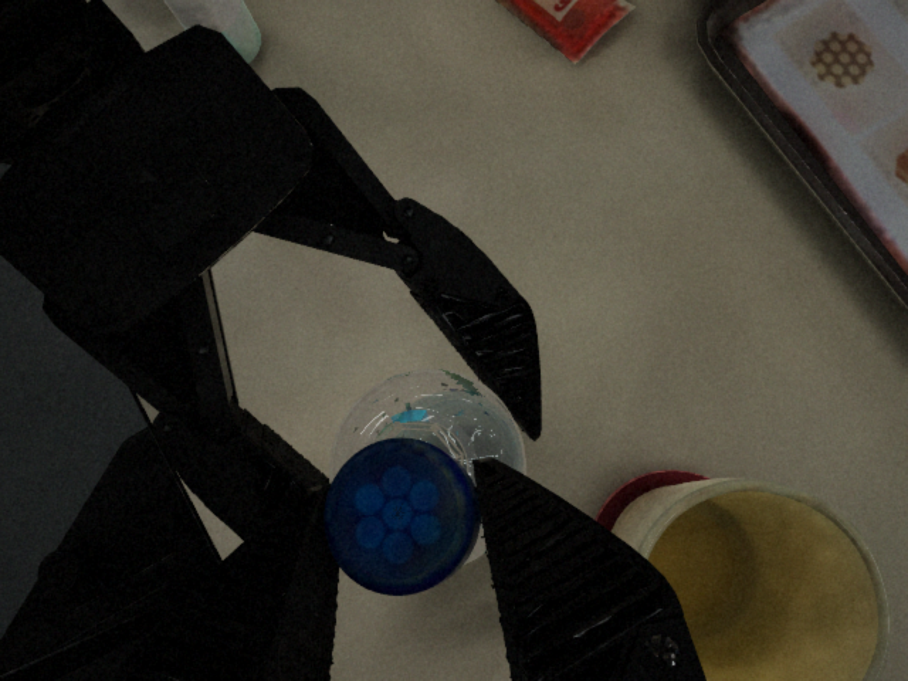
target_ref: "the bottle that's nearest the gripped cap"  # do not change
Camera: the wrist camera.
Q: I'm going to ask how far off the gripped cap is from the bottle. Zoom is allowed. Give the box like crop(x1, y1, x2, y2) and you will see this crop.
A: crop(270, 341, 610, 681)
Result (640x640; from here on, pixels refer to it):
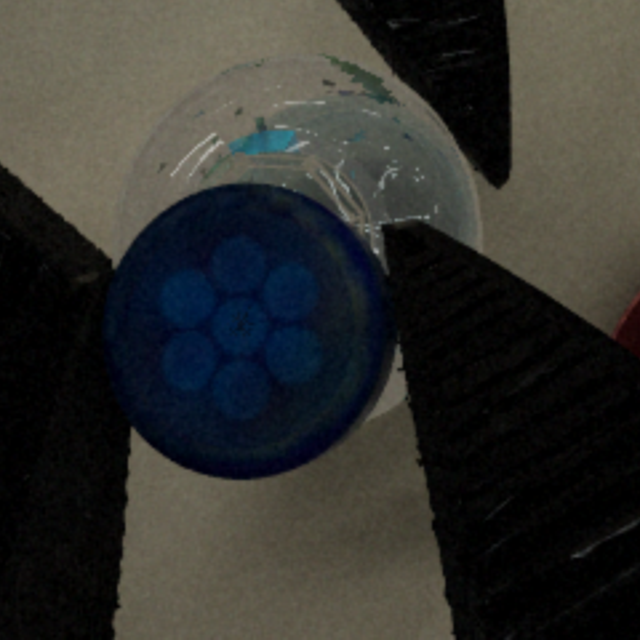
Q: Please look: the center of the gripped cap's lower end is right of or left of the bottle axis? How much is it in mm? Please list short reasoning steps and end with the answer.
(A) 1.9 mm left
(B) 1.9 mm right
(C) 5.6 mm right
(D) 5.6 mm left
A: Leading end at (264, 327), bottle at (265, 246)
Gap along the axis ≈ 14.5 mm
Pushed straight on, it lands at (279, 317)
Its miss has a component of 14.9 px right
Scale that way ≈ 7.68 px/mm
Offset = 14.9 / 7.68 = 1.9 mm
So: B
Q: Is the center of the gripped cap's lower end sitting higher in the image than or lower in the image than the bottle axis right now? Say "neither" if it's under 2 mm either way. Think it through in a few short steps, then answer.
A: Leading end at (264, 327), bottle at (265, 246)
Gap along the axis ≈ 14.5 mm
Pushed straight on, it lands at (279, 317)
Its miss has a component of 70.4 px down in the image
Scale that way ≈ 7.92 px/mm
Offset = 70.4 / 7.92 = 8.9 mm
So: Lower
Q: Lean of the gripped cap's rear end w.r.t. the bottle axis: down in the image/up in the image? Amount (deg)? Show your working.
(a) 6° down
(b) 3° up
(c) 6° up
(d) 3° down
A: Leading end at (264, 327)
10 mm back along its center line: (250, 326)
If it were straight, that would be at (251, 336)
The difference has a component of 9.4 px up in the image
At about 9.48 px/mm, that's 9.4 / 9.48 = 1.0 mm
Its rear end leans asin(1.0 / 10) = 6° that way, so its leading end points down in the image
So: c
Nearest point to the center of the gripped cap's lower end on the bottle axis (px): (248, 250)
